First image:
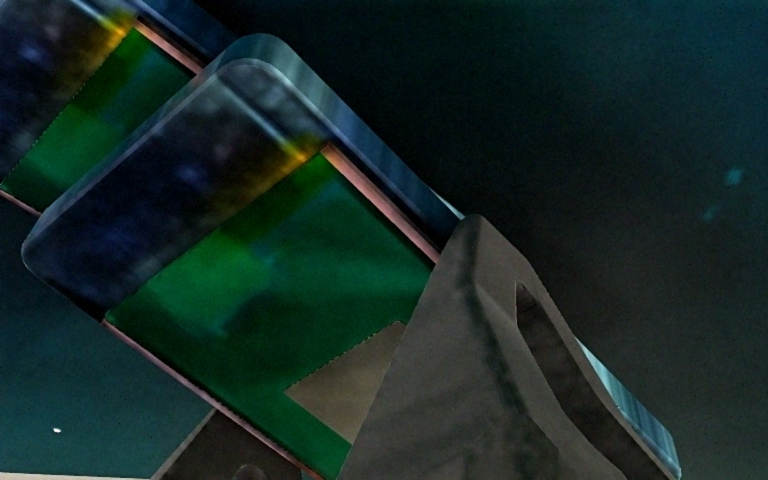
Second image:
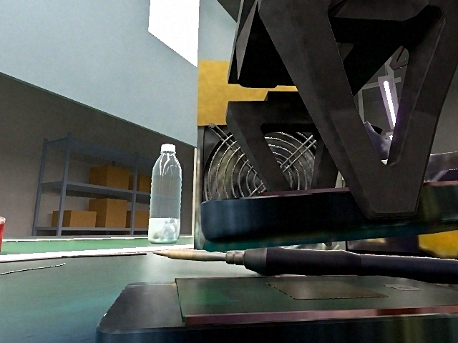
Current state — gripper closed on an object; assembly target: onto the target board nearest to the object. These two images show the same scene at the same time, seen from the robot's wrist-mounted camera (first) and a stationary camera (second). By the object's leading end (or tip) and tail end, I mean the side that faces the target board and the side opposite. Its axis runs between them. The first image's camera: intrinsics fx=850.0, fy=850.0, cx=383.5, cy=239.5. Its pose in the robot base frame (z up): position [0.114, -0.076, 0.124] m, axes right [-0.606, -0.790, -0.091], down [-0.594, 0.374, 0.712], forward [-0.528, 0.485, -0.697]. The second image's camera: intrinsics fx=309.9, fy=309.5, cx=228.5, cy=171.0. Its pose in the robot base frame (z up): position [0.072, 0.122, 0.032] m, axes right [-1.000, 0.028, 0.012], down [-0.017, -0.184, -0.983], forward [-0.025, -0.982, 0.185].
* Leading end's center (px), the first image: (381, 329)
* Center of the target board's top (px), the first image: (256, 244)
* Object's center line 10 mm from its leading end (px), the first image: (378, 370)
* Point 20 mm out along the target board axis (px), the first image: (233, 326)
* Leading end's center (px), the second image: (350, 237)
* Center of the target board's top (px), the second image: (315, 288)
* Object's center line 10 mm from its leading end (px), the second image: (345, 211)
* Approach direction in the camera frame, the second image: [-0.01, 0.98, -0.18]
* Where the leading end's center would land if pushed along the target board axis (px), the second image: (352, 279)
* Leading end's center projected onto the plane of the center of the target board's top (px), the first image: (388, 268)

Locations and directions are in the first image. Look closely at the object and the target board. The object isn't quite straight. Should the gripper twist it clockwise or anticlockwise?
anticlockwise

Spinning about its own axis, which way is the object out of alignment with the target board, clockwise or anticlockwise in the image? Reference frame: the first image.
It's out clockwise.

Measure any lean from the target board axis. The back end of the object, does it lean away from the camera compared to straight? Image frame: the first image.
No

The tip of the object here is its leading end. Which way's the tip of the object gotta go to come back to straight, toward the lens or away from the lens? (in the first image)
Toward

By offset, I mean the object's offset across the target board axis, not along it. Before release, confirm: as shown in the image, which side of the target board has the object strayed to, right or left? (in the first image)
Right

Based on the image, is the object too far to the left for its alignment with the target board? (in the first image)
No

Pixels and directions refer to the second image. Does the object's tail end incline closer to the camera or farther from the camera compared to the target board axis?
Farther

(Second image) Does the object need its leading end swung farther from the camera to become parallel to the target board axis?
Yes
